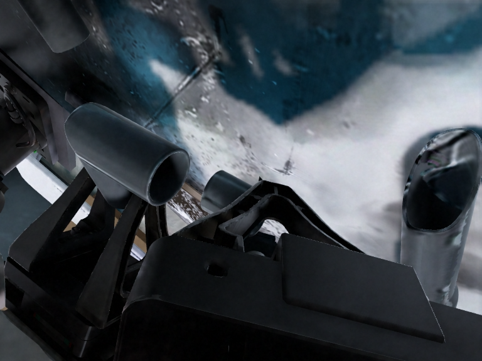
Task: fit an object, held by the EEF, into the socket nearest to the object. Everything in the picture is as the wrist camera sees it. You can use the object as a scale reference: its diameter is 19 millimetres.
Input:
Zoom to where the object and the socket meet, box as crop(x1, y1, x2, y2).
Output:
crop(100, 110, 230, 240)
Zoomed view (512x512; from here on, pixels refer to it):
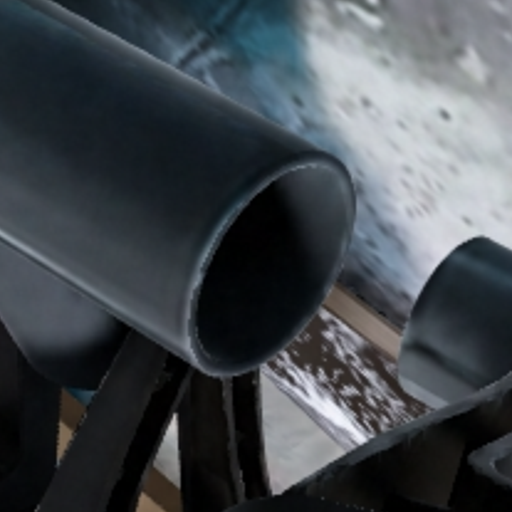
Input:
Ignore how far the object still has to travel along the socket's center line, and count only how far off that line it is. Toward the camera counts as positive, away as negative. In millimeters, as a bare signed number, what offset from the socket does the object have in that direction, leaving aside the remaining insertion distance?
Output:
-4.7
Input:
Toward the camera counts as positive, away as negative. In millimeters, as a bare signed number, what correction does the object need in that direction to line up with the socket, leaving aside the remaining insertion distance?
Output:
4.7
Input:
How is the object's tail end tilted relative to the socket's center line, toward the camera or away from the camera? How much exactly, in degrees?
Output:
0 deg
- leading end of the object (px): (444,312)
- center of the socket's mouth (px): (276,267)
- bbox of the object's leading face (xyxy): [390, 234, 495, 390]
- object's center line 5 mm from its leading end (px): (481,333)
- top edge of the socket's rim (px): (333,172)
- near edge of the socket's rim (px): (223,238)
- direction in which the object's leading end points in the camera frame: [-0.83, -0.44, 0.35]
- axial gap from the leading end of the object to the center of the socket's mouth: 18.1 mm
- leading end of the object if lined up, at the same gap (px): (405,343)
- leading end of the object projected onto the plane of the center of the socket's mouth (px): (317,239)
